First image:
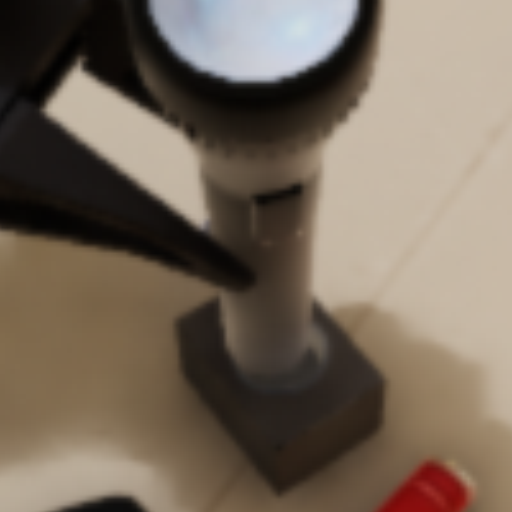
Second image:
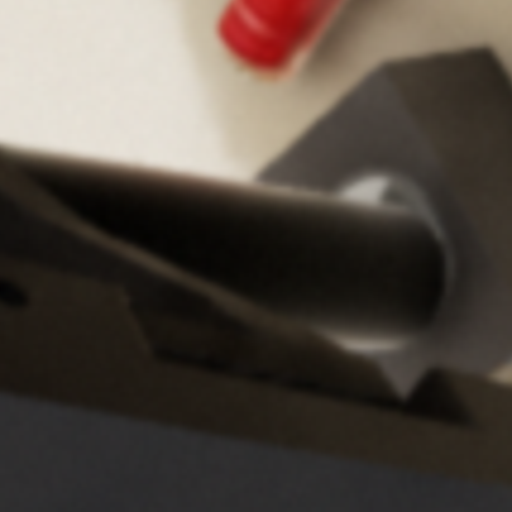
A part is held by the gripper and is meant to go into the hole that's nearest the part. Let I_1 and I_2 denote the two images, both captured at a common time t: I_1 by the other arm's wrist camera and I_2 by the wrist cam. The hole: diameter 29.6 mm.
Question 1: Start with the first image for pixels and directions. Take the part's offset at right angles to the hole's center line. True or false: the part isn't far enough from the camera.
False

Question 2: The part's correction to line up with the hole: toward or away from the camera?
Toward

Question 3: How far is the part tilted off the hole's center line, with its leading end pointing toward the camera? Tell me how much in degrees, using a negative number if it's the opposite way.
-15
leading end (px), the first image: [267, 336]
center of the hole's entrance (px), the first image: [279, 351]
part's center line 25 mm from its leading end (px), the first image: [266, 317]
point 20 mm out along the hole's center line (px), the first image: [279, 321]
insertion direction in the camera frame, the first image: [0.01, 0.68, 0.74]
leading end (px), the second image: [388, 277]
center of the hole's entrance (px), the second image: [383, 253]
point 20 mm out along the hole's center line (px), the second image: [317, 274]
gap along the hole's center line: 4 mm
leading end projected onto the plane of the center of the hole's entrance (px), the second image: [400, 273]
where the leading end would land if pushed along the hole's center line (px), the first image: [267, 342]

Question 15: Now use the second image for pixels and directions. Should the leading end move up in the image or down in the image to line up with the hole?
up
